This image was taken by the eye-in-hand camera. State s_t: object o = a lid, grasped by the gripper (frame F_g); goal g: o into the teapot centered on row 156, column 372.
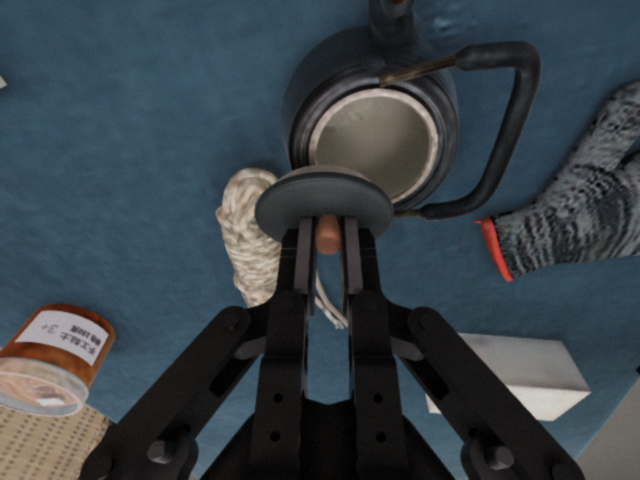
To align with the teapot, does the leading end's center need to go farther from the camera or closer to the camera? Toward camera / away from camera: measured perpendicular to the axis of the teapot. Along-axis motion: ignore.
Closer
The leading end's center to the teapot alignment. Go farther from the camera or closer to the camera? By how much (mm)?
11.7 mm closer
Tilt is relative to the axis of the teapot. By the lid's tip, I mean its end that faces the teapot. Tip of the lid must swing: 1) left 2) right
1
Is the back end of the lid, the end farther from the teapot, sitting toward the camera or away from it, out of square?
Away from it
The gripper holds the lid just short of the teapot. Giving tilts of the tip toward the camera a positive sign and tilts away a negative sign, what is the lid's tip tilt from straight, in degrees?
+21°
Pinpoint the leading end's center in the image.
(324, 198)
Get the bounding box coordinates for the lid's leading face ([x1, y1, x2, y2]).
[271, 164, 376, 224]
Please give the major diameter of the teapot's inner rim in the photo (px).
118
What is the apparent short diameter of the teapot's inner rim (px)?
103
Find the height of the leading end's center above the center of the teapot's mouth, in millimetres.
13.5
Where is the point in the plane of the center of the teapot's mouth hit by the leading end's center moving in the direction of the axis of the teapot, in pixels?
(324, 183)
